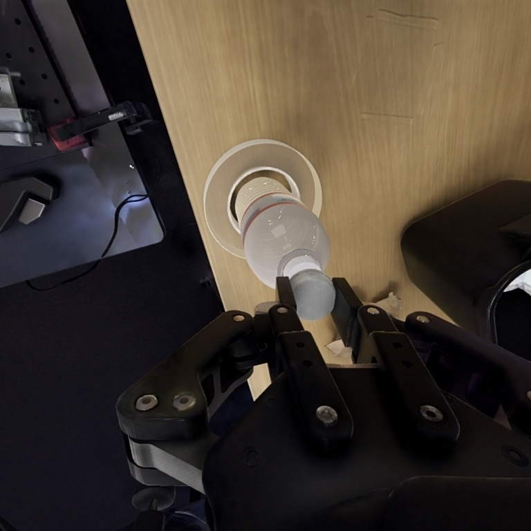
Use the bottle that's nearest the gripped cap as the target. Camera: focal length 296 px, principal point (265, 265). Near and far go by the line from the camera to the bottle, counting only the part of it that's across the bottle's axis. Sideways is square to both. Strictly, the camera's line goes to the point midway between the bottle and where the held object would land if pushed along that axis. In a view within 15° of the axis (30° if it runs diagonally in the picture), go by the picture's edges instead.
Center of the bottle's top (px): (304, 279)
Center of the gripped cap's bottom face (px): (309, 290)
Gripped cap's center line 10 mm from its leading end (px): (312, 299)
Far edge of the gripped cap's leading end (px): (319, 309)
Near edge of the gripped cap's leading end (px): (298, 271)
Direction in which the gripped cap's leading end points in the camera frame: [-0.02, -0.37, 0.93]
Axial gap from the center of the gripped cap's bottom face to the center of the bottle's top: 7.5 mm
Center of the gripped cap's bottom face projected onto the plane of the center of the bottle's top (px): (305, 284)
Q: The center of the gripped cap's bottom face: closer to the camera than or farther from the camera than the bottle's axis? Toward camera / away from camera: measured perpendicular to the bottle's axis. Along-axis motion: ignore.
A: Farther
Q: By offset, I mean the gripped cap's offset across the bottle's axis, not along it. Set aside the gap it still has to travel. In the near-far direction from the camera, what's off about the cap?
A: It's too far from the camera.
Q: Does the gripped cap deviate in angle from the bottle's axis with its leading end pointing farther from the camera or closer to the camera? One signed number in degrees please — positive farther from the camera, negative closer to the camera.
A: 7
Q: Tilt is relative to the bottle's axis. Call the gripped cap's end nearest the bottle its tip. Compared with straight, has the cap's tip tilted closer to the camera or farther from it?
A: Farther from the camera.
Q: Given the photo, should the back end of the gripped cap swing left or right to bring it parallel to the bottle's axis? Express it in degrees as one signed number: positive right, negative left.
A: 5
